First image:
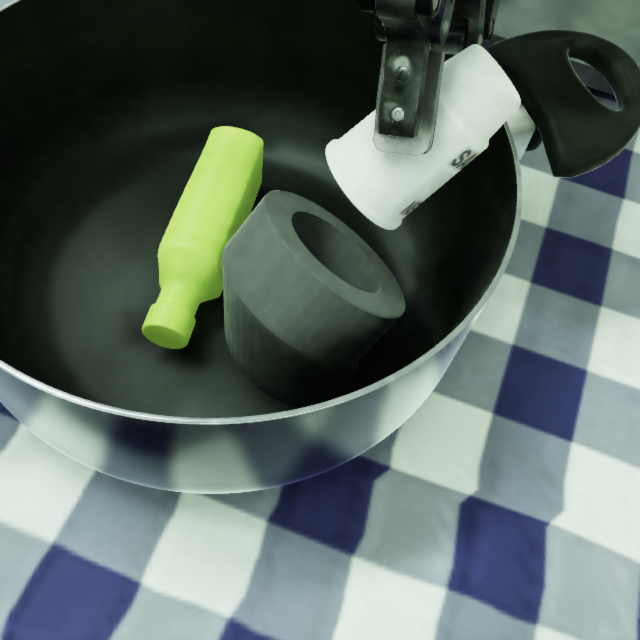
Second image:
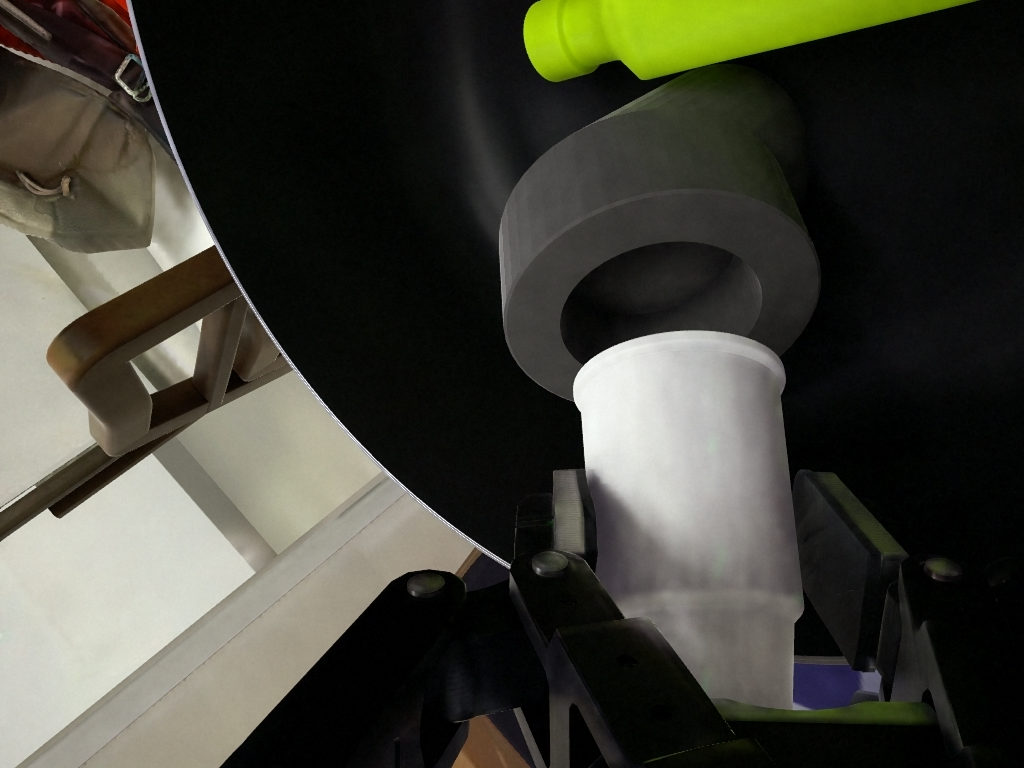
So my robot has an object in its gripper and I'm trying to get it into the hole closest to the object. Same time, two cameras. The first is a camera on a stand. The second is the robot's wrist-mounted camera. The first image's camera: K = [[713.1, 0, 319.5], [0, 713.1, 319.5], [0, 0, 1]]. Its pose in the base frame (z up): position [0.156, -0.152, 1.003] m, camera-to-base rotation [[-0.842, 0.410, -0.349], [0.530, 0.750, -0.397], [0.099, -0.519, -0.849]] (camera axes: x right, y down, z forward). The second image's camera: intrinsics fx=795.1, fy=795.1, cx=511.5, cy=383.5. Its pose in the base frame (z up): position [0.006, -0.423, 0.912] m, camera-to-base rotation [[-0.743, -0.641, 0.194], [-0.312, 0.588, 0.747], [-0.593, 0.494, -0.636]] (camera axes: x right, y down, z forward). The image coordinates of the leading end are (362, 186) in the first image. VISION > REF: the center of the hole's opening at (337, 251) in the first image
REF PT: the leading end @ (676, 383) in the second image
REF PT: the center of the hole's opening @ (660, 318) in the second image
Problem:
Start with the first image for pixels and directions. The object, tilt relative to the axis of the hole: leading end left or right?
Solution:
left

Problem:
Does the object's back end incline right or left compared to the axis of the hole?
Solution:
right

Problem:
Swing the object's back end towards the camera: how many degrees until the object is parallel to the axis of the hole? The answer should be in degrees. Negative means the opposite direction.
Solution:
-5.7

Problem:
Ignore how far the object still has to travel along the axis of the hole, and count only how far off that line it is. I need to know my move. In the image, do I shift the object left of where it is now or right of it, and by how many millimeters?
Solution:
Right of it, 10.1 mm
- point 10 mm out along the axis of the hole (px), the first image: (352, 234)
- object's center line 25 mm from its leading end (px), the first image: (408, 148)
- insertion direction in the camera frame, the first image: [-0.62, 0.68, 0.40]
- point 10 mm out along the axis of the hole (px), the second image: (666, 347)
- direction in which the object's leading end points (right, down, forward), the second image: [0.01, -0.88, 0.47]
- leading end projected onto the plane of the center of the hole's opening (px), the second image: (655, 290)
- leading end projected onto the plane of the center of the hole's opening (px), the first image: (320, 236)

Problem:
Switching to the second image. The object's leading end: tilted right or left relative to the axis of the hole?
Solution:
right

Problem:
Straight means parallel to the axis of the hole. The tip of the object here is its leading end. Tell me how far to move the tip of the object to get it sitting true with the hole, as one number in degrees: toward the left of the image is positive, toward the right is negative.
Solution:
6.4°
